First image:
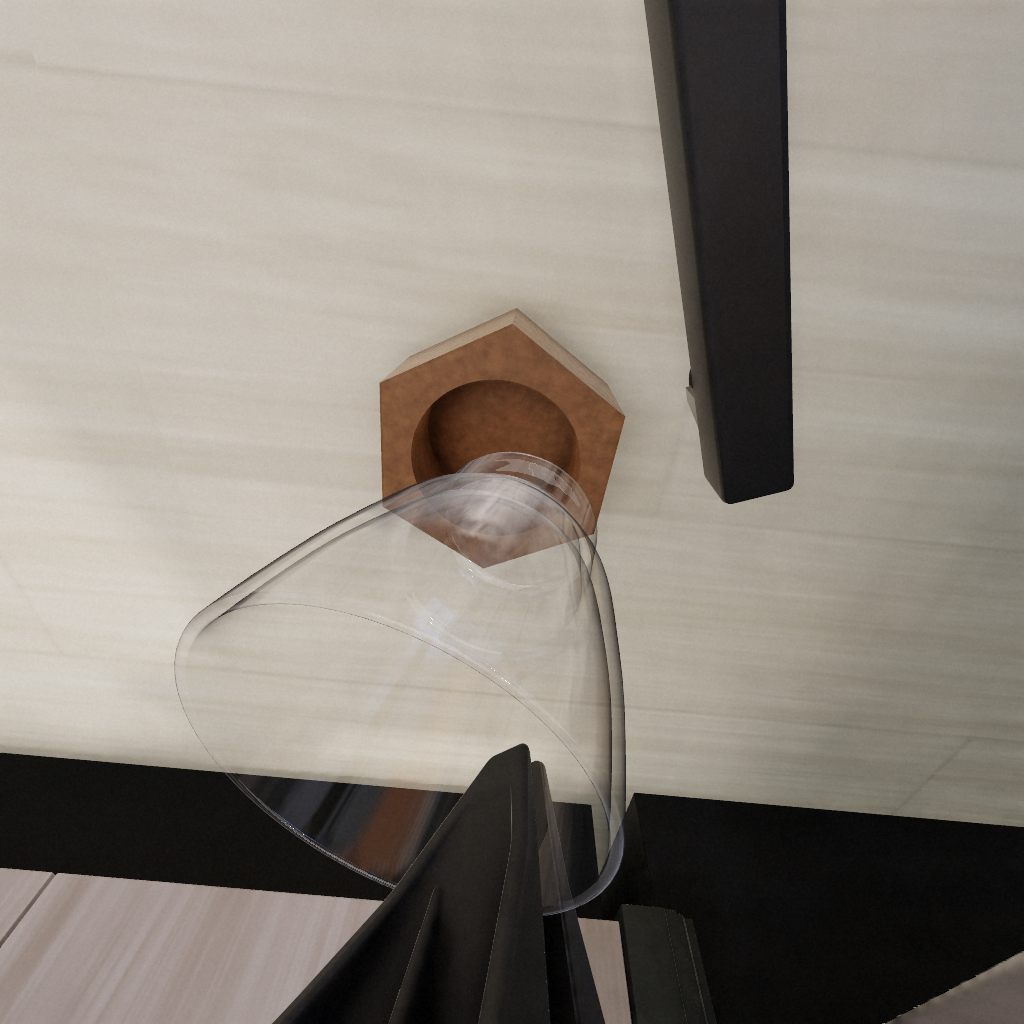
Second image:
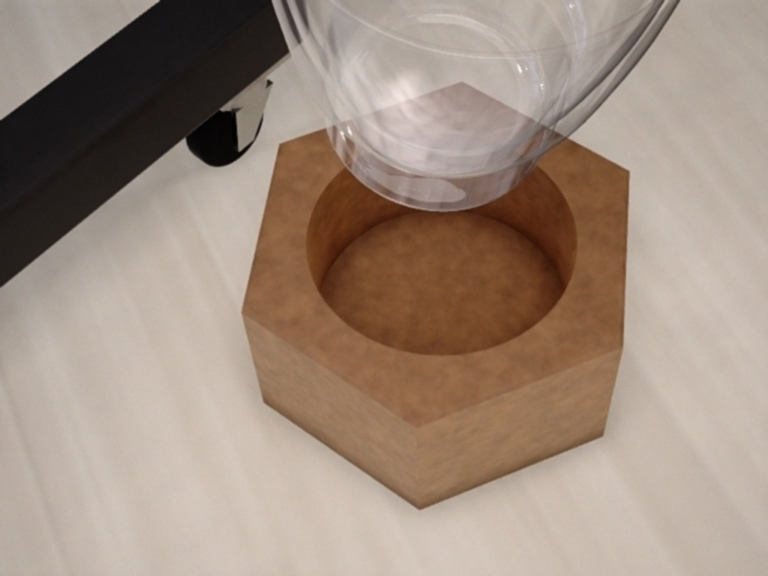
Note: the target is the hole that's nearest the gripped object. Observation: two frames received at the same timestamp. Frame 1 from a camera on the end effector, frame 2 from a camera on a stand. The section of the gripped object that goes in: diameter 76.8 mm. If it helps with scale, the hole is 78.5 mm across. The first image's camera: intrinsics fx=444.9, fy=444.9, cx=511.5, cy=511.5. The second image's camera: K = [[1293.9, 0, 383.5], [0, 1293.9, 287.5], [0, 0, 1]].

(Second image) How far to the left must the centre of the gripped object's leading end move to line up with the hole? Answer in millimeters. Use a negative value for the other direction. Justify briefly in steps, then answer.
Leading end at (437, 109), hole at (441, 238)
Gap along the axis ≈ 41.4 mm
Pushed straight in, it lands at (438, 202)
Its miss has a component of 2.5 px to the left
Scale that way ≈ 3.42 px/mm
Offset = 2.5 / 3.42 = 0.7 mm
Final answer: -0.7
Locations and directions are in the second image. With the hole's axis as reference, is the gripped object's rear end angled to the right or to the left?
Right
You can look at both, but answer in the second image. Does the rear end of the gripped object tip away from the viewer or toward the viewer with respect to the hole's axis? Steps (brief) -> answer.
If it were straight, the gripped object would be seen about 41° from end-on
It's seen about 29° from end-on
Its rear end leans 41 - 29 = 12° toward the viewer, so its leading end points away from the viewer
Final answer: Toward
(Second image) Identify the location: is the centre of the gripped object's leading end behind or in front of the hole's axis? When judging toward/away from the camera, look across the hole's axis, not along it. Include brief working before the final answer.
The second image: leading end at (437, 109), hole at (441, 238)
The first image: leading end at (517, 524), hole at (495, 465)
Let g be the gap along the axis, d the offset away from the second image's camera, and s the offset to the right in the second image
s ≈ -0.7 mm
In the second image it looks 34.7 mm out along the axis: 0.58 g + 0.82 d = 34.7
In the first image it looks 12.5 mm across the axis (right is positive): 0.93 d - 0.36 s = 12.5
Solving: g = 41.2 mm, d = 13.2 mm
Final answer: Behind
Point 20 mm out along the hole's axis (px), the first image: (492, 485)
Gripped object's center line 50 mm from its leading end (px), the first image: (473, 607)
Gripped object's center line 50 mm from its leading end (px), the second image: (457, 5)
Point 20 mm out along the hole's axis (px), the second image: (441, 196)
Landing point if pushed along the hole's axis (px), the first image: (520, 477)
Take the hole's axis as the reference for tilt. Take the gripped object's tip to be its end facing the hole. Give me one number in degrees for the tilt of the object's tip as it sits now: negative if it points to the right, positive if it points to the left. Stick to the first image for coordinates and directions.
-13°
